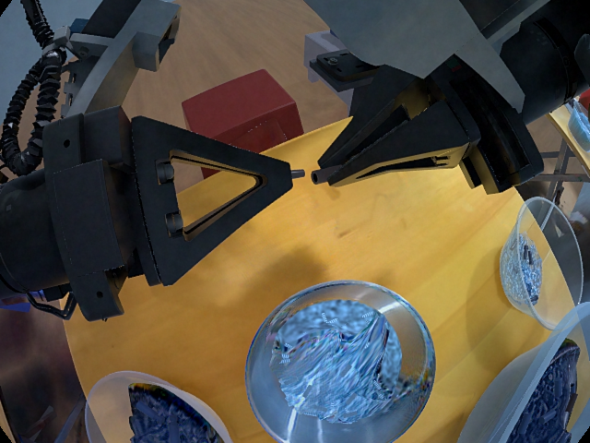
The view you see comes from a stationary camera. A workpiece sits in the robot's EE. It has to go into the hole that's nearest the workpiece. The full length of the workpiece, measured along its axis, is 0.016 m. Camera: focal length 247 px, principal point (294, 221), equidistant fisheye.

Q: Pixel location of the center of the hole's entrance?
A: (314, 177)

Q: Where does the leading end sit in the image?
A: (303, 173)

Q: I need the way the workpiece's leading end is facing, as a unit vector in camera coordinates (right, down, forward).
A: [0.90, -0.20, 0.38]

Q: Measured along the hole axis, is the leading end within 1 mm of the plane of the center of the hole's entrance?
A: No

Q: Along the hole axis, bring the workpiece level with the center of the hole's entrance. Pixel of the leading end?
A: (313, 170)

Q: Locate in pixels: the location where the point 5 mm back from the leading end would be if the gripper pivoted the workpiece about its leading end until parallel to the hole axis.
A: (295, 174)
